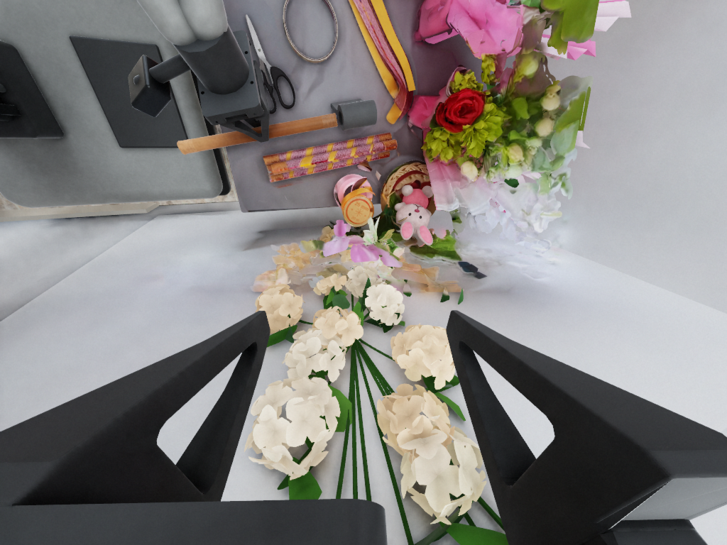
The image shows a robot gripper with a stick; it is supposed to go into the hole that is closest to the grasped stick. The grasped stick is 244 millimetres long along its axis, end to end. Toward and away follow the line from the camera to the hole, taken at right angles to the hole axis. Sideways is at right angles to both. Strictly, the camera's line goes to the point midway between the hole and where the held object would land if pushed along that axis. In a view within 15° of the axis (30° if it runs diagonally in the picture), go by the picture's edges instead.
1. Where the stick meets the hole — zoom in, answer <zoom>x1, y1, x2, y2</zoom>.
<zoom>270, 70, 370, 170</zoom>
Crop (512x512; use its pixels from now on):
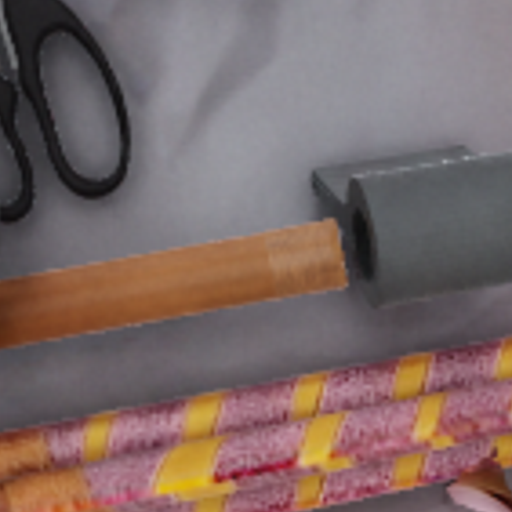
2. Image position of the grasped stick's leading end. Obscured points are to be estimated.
(342, 252)
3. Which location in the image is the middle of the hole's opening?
(362, 244)
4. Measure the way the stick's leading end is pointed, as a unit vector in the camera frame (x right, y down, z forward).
[0.98, -0.22, 0.05]
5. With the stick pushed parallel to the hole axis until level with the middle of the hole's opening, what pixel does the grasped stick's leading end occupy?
(368, 248)
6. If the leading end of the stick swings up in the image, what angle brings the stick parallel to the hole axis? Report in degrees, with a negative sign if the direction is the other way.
0
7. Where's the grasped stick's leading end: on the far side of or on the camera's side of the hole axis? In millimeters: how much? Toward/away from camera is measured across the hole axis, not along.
Can't tell exactly from this view: probably between 15.0 mm to the camera's side and 6.0 mm to the far side. I'd look again from closer, or from another side.
